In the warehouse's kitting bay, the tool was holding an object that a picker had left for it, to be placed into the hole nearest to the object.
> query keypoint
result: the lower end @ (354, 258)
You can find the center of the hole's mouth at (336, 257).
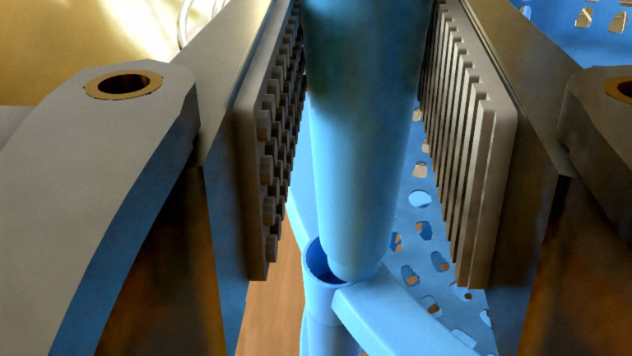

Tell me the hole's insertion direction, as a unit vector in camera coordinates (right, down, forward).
[0.02, 0.61, 0.79]
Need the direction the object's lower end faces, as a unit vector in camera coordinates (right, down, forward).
[0.04, 0.50, 0.87]
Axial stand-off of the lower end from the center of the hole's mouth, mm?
3.9 mm
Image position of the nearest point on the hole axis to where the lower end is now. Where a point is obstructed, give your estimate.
(336, 251)
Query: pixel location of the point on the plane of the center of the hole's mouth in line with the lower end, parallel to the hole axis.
(353, 264)
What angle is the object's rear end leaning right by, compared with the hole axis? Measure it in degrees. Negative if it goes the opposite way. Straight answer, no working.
-0.7
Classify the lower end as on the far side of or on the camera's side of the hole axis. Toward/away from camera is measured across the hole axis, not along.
camera's side
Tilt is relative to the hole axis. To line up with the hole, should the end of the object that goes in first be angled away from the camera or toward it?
toward
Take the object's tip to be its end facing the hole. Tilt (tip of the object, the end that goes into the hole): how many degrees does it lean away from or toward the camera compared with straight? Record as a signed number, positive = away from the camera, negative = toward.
8.3°
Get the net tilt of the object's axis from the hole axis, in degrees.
8.3°
